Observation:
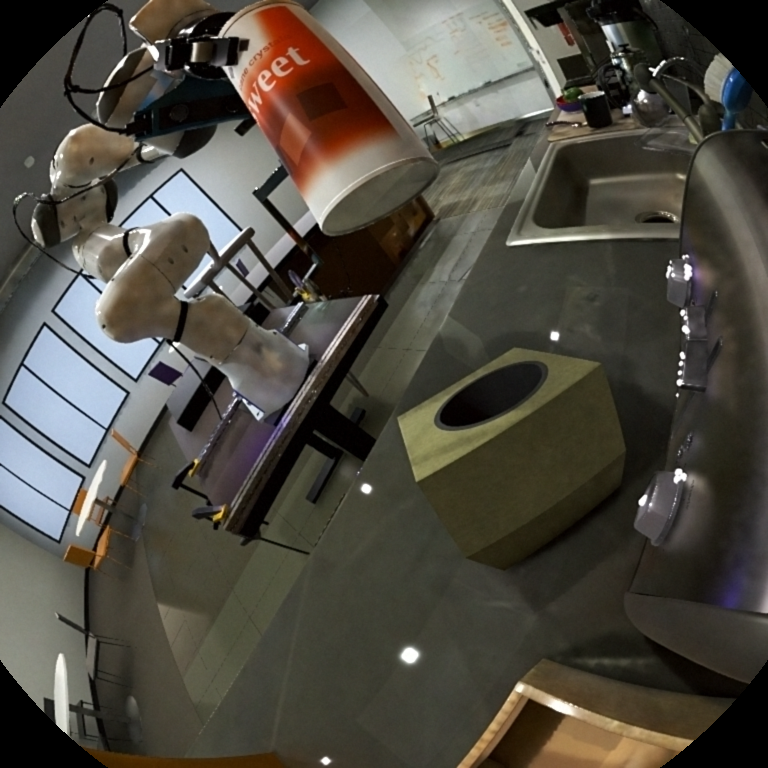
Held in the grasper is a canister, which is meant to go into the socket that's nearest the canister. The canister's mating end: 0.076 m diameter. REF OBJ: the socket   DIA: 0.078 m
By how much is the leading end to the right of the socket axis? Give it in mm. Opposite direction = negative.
1.1
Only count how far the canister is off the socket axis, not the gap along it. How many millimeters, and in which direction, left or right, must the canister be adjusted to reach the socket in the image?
1.1 mm, left
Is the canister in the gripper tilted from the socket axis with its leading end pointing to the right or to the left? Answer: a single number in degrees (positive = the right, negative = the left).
-1
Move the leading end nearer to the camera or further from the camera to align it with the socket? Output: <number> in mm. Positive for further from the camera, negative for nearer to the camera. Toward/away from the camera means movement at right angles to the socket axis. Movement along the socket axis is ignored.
28.0
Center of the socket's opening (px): (489,392)
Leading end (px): (382,200)
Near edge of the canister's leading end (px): (369,180)
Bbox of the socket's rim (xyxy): [439, 363, 542, 426]
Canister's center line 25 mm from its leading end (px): (360,167)
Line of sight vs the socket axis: 70°
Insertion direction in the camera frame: [0.50, 0.85, 0.17]
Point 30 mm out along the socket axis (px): (470,354)
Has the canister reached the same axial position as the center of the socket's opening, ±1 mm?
No
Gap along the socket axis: 137.5 mm
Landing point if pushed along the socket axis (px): (498,406)
